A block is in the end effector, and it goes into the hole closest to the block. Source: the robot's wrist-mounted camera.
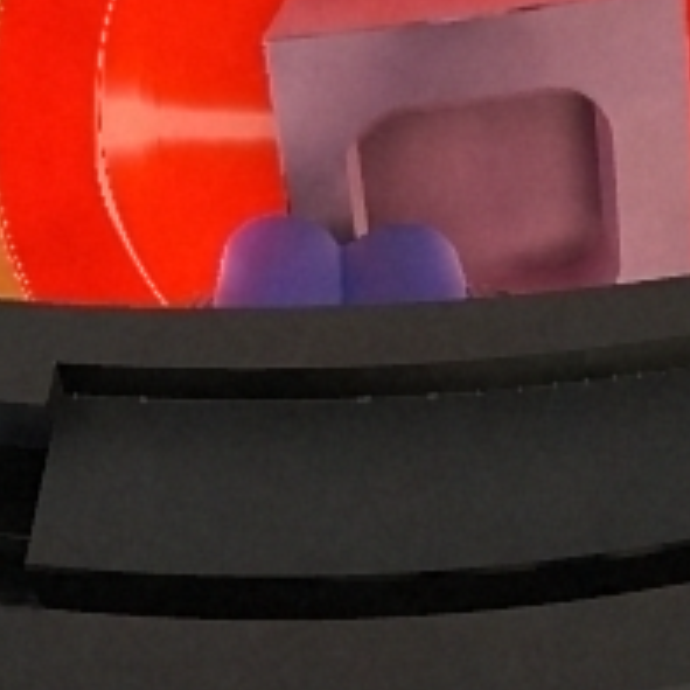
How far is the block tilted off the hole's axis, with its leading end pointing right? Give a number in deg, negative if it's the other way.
-5
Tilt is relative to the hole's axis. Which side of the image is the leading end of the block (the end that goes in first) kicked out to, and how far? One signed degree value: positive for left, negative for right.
5°
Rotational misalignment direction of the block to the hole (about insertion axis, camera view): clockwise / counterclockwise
clockwise
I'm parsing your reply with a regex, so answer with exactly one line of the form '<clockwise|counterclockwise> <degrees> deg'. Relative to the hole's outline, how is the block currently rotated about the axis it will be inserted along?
clockwise 13 deg
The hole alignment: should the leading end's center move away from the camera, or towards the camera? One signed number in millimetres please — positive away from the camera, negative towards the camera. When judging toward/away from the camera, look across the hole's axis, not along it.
-13.7
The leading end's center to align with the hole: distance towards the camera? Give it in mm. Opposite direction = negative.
13.7
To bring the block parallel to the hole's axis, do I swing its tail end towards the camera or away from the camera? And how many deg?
Away, 2°
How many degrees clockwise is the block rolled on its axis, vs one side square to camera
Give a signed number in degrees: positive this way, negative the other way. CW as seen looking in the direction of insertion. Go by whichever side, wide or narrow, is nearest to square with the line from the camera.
8
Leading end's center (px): (335, 321)
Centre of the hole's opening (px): (487, 219)
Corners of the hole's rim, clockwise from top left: (340, 112), (608, 77), (623, 312), (369, 343)
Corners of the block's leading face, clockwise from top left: (228, 206), (466, 224), (435, 421), (209, 405)
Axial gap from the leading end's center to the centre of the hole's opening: 9.6 mm
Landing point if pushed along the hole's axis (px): (339, 294)
